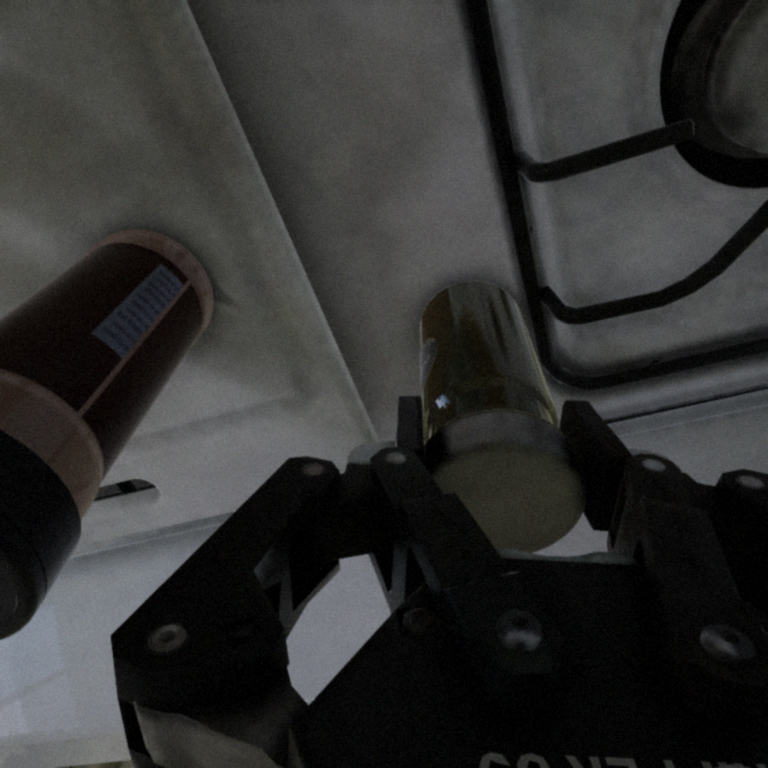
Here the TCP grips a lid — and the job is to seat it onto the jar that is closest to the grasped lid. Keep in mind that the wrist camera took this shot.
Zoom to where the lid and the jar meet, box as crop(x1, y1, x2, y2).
crop(350, 260, 580, 490)
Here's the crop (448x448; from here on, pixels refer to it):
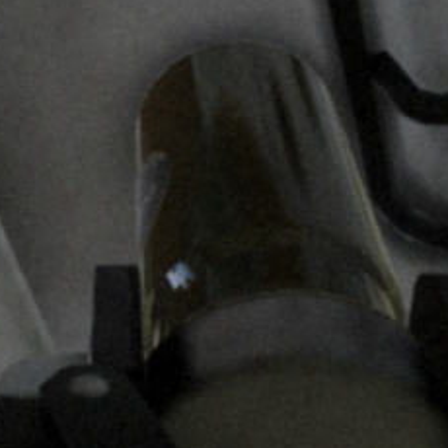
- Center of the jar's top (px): (280, 383)
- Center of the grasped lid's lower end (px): (282, 411)
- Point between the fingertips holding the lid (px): (267, 319)
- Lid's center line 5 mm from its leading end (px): (286, 434)
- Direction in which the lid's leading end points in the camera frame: [0.06, -0.56, 0.83]
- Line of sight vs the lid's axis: 43°
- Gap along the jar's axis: 11 mm
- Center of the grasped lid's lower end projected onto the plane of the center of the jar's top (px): (274, 362)
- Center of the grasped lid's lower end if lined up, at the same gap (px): (289, 432)

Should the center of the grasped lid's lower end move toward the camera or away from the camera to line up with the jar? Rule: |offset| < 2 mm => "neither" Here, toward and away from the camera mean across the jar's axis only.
Away

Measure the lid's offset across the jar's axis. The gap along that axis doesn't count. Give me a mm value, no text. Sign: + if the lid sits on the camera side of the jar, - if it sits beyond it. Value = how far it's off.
5
